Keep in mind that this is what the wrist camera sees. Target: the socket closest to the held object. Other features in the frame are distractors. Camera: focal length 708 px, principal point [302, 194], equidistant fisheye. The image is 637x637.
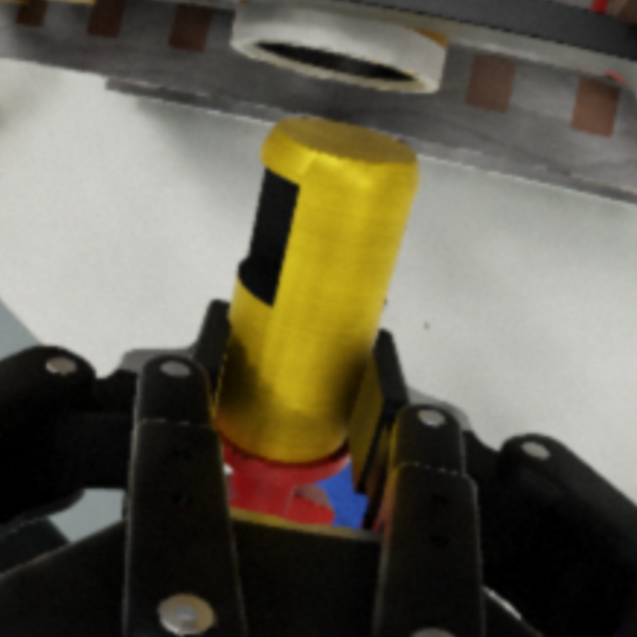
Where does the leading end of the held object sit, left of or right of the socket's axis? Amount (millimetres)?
5.5 mm right

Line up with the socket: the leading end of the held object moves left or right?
left

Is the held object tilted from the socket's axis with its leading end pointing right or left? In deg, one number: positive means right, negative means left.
0.6

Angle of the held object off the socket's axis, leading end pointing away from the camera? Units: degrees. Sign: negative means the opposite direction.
-14.9

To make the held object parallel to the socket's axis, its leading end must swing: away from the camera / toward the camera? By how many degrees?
14.9 deg away

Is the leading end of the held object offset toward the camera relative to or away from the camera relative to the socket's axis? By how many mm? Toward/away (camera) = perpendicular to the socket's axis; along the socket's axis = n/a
Unclear from this view: probably between 5.0 mm toward and 15.0 mm away. I'd look again from closer, or from another side.

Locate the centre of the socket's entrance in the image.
[333, 65]

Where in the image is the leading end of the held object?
[346, 139]

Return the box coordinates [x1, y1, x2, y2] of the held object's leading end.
[272, 116, 420, 166]

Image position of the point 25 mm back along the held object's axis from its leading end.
[319, 255]

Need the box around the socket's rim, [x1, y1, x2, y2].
[244, 42, 421, 87]

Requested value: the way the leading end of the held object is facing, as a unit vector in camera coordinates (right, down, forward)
[0.21, -0.92, -0.32]

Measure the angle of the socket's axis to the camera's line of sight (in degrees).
83.0

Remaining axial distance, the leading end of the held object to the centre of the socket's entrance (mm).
13.3 mm

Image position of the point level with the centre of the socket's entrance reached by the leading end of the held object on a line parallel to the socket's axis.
[361, 73]
